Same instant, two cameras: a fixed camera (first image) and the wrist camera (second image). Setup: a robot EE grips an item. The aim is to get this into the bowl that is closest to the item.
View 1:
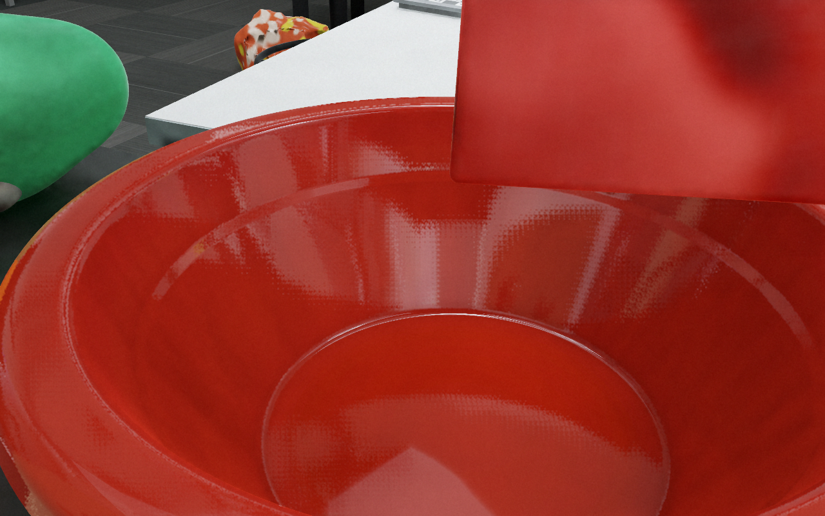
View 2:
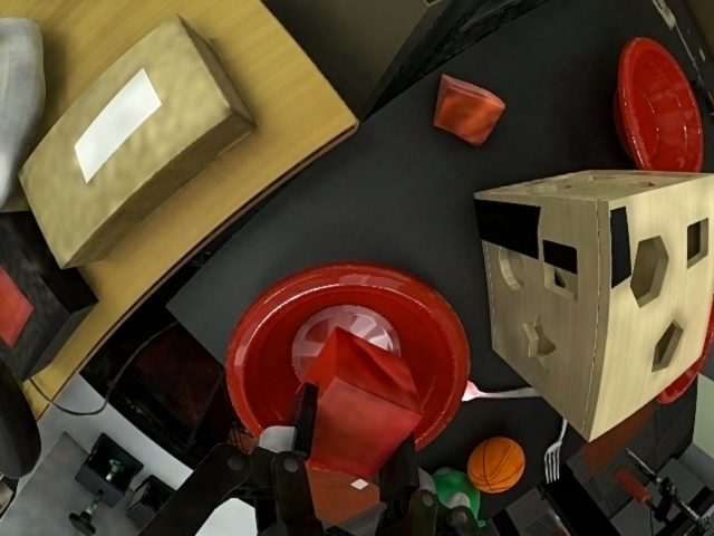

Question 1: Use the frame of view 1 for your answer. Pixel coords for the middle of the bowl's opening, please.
(476, 231)
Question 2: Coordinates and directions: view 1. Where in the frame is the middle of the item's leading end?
(618, 125)
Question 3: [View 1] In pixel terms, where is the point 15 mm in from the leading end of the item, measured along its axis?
(635, 17)
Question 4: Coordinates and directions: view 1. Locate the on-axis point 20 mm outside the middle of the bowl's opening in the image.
(483, 135)
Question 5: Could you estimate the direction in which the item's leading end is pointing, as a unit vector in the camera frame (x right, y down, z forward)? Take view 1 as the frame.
[0.00, 0.86, 0.51]
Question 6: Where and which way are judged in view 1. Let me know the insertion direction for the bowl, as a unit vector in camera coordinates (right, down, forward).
[-0.02, 0.86, 0.51]
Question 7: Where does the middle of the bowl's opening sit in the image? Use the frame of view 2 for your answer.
(352, 390)
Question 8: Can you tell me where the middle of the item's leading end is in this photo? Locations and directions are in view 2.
(350, 376)
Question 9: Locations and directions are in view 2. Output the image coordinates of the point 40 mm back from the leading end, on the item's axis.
(359, 421)
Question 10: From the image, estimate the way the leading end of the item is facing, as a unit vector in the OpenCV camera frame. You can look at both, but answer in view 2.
[-0.12, -0.22, 0.97]
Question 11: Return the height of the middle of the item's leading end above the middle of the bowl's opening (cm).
3.26 cm
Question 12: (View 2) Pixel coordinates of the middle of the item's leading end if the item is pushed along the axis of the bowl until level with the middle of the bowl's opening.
(346, 350)
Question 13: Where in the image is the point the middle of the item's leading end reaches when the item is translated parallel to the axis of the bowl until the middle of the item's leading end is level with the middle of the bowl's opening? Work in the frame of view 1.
(586, 312)
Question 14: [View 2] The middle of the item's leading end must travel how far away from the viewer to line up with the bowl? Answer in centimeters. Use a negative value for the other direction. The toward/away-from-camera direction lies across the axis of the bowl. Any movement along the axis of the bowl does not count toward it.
3.19
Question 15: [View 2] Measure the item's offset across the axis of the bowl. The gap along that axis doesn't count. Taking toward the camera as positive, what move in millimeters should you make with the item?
-31.9 mm
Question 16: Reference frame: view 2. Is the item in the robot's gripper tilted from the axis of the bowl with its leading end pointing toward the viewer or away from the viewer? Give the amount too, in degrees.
0°
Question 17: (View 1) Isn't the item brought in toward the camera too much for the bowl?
Yes
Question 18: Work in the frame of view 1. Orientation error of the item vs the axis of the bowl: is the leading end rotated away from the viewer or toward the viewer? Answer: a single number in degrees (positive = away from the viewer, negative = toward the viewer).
0
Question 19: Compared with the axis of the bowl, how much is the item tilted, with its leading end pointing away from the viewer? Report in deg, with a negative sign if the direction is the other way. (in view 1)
0
